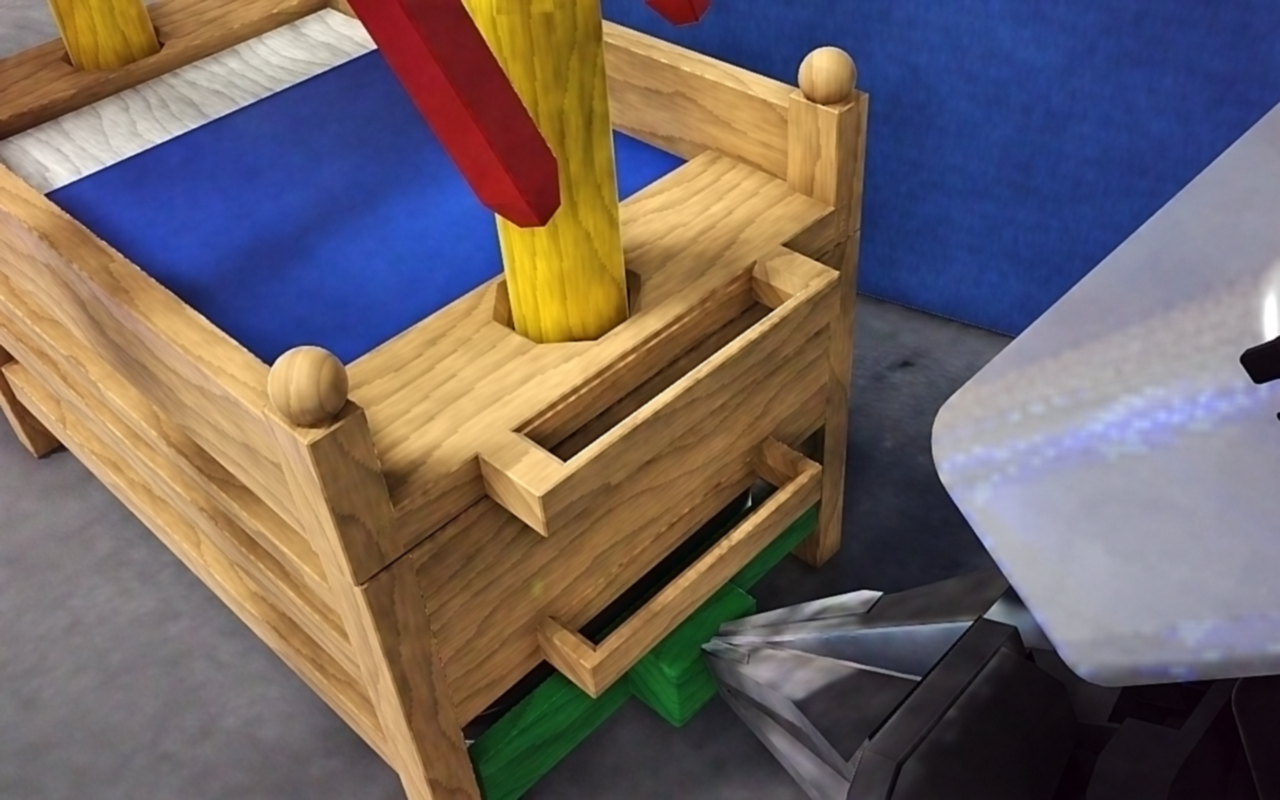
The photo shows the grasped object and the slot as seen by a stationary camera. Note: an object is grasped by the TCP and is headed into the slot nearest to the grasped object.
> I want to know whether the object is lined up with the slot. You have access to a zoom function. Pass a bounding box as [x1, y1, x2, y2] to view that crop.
[310, 0, 990, 680]
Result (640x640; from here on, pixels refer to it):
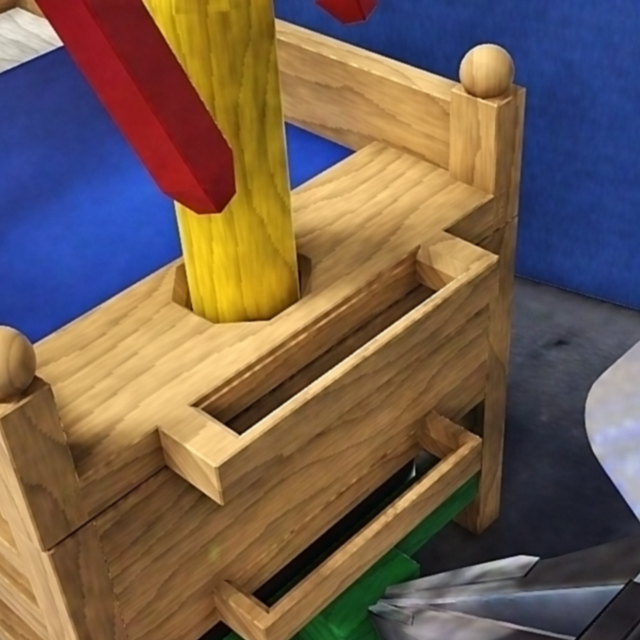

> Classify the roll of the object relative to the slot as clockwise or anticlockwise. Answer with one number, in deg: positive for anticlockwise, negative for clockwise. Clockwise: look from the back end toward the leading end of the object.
+14

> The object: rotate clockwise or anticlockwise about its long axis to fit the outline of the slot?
clockwise

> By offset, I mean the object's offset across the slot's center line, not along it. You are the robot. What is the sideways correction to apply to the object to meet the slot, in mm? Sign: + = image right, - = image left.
+3.6 mm

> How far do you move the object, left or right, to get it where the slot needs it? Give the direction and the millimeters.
3.6 mm right

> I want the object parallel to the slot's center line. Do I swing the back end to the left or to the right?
right

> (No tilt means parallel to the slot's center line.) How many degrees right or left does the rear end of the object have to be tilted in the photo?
22° right.

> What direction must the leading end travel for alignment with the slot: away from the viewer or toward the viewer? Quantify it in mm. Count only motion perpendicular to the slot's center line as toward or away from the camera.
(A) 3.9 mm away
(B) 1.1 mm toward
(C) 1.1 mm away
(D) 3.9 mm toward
C

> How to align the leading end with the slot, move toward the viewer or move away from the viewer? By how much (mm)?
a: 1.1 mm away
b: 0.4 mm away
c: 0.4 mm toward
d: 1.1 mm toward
a

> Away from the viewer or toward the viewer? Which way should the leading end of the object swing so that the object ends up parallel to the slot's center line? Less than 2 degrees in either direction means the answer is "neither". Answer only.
neither

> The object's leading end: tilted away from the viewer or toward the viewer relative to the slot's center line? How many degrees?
toward, 1 degree

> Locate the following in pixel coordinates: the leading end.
(294, 103)

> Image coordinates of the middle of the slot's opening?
(337, 331)

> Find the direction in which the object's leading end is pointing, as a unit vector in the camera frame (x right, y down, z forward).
[0.44, 0.68, 0.59]

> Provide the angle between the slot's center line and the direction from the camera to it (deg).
51 degrees

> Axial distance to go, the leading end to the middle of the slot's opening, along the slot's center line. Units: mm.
38.5 mm

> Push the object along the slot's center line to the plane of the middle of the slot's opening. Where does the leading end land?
(313, 338)

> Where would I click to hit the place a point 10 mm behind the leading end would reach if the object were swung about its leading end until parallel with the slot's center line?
(287, 28)

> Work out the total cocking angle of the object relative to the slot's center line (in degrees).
22 degrees
